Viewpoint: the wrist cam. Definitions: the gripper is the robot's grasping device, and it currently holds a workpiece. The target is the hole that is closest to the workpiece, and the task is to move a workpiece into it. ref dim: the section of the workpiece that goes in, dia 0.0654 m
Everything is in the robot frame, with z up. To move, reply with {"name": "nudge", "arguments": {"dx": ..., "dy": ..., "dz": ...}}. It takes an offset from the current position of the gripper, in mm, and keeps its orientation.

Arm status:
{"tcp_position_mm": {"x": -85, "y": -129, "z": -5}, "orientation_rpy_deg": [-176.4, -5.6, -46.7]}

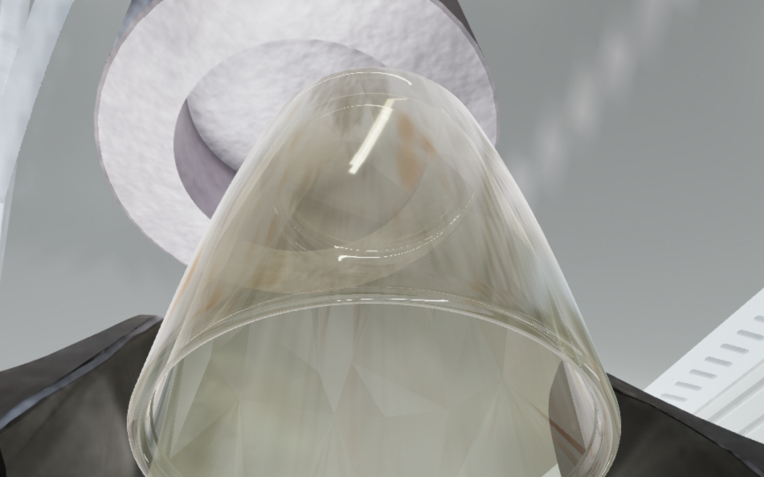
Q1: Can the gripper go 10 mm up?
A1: {"name": "nudge", "arguments": {"dx": 0, "dy": 0, "dz": 10}}
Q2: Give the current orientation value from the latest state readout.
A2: [-176.4, -5.6, -46.7]
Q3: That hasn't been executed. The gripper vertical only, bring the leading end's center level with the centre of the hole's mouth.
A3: {"name": "nudge", "arguments": {"dx": 0, "dy": 0, "dz": -24}}
